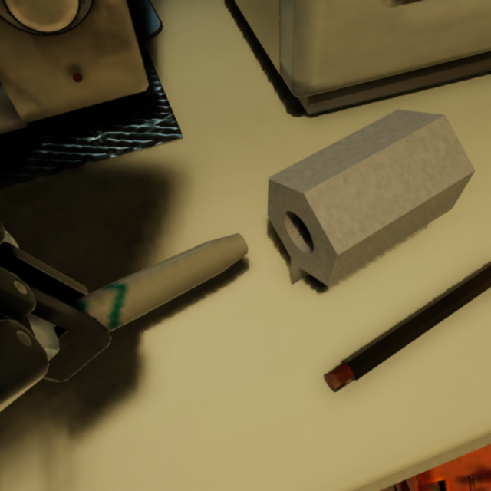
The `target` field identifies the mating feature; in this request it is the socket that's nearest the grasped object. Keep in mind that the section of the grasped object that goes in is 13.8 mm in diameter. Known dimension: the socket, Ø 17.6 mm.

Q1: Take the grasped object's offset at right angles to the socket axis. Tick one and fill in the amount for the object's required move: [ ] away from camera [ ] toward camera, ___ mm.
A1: Toward camera, 8.8 mm
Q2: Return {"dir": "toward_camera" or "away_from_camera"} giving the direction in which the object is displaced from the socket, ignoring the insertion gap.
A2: {"dir": "away_from_camera"}
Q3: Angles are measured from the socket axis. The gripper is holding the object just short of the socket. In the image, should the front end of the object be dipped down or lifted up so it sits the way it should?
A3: up
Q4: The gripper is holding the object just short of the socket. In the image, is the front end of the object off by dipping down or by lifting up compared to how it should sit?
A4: down
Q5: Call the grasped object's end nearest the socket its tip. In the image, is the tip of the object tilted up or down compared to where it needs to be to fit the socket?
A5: down
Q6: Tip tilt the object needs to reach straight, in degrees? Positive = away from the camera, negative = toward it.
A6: -4°
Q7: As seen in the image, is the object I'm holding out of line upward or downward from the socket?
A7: upward
